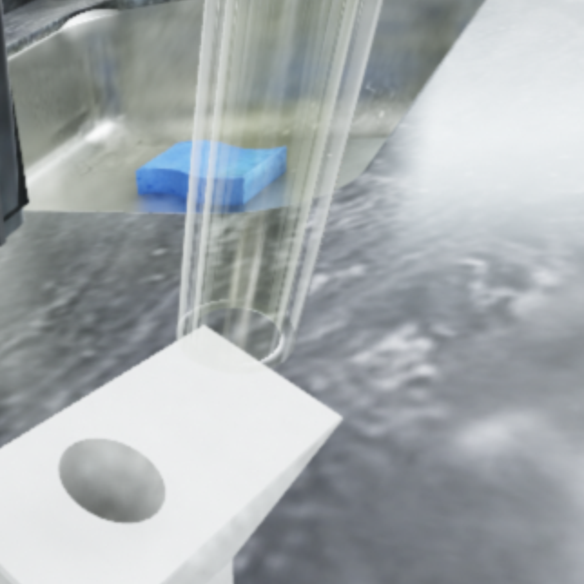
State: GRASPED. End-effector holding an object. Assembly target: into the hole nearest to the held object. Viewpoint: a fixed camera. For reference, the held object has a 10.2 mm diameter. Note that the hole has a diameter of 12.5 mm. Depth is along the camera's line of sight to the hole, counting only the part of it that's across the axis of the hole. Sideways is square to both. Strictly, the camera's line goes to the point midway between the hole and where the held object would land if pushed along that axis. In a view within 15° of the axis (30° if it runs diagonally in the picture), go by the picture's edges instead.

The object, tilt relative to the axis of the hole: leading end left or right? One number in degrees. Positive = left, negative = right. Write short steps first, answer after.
Leading end at (234, 336)
20 mm back along its center line: (271, 117)
If it were straight, that would be at (360, 114)
The difference has a component of 77.7 px left
At about 14.78 px/mm, that's 77.7 / 14.78 = 5.3 mm
Its tail end leans asin(5.3 / 20) = 15° that way, so its leading end points right
Answer: -15
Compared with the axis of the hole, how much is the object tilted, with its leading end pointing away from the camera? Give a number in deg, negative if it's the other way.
11
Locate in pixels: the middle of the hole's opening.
(112, 478)
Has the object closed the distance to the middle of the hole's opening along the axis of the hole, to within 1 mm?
no
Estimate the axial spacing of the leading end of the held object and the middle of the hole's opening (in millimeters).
22.5
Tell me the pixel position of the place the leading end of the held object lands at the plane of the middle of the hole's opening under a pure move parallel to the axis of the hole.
(146, 491)
